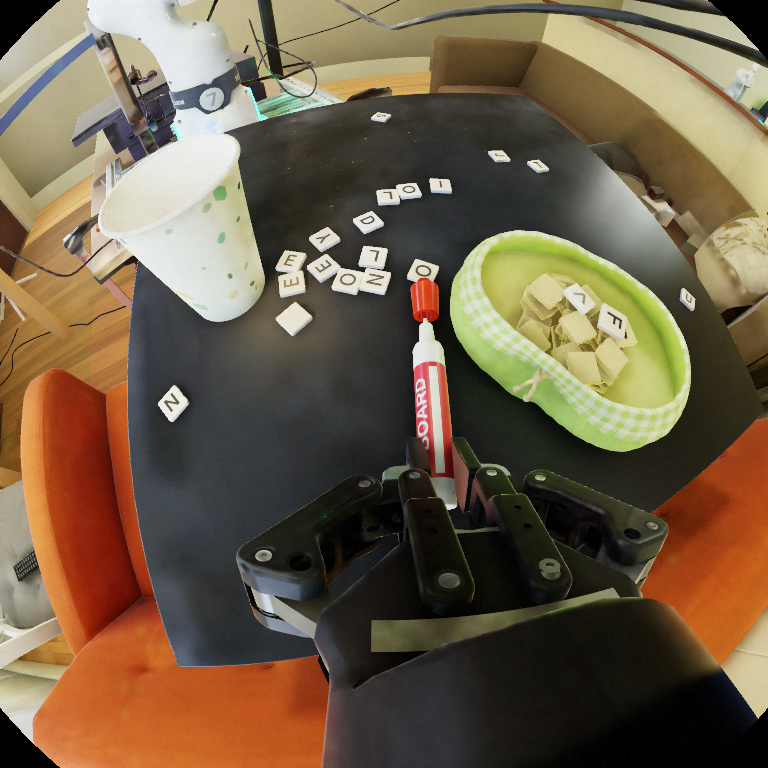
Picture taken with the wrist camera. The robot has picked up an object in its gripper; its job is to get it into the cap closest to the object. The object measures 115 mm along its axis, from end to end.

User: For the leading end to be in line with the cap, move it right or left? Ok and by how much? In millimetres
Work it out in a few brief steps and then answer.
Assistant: Leading end at [425, 318], cap at [426, 316]
Gap along the axis ≈ 4.6 mm
Pushed straight in, it lands at [424, 312]
Its miss has a component of 1.3 px left
Scale that way ≈ 1.57 px/mm
Offset = 1.3 / 1.57 = 0.8 mm
So: 0.8 mm right

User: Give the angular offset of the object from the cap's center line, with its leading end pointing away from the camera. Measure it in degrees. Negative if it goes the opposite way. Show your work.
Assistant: Leading end at [425, 318]
50 mm back along its center line: [431, 388]
If it were straight, that would be at [429, 394]
The difference has a component of 5.0 px towards the camera
At about 0.59 px/mm, that's 5.0 / 0.59 = 8.5 mm
Its rear end leans asin(8.5 / 50) = 10° that way, so its leading end points away from the camera
So: 10

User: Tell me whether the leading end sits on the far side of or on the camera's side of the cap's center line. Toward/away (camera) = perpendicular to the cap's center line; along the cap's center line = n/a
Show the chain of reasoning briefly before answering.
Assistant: Leading end at [425, 318], cap at [426, 316]
Gap along the axis ≈ 4.6 mm
Pushed straight in, it lands at [424, 312]
Its miss has a component of 3.7 px towards the camera
Scale that way ≈ 0.83 px/mm
Offset = 3.7 / 0.83 = 4.5 mm
So: camera's side

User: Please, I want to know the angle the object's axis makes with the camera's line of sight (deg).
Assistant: 49

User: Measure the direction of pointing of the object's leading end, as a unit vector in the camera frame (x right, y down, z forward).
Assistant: [0.00, -0.86, 0.51]
